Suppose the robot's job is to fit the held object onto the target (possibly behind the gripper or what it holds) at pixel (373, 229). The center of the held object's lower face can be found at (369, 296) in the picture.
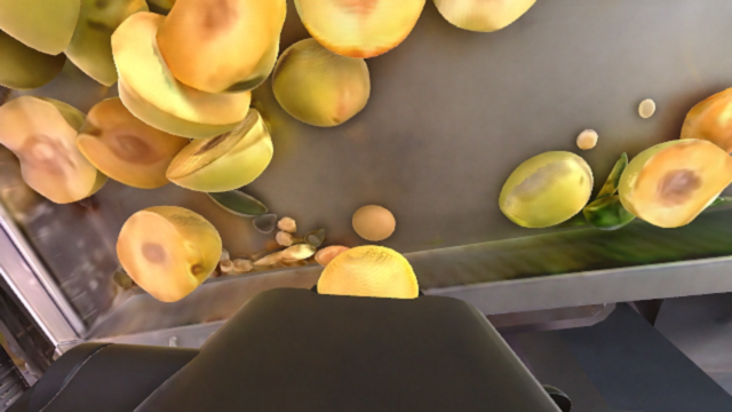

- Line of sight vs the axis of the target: 27°
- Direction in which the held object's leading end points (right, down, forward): [0.04, -0.30, 0.95]
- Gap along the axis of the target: 0.0631 m
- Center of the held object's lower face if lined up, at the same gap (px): (369, 282)
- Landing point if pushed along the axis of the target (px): (373, 240)

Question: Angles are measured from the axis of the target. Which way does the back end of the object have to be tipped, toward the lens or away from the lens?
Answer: Away from the lens

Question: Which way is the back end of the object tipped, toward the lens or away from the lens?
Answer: Toward the lens

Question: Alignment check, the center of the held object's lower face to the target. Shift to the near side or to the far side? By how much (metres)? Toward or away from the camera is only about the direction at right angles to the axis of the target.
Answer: Near side, 0.0090 m

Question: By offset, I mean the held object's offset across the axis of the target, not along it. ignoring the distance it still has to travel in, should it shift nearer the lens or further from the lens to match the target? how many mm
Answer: nearer the lens, 9.0 mm
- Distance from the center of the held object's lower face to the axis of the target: 0.0090 m
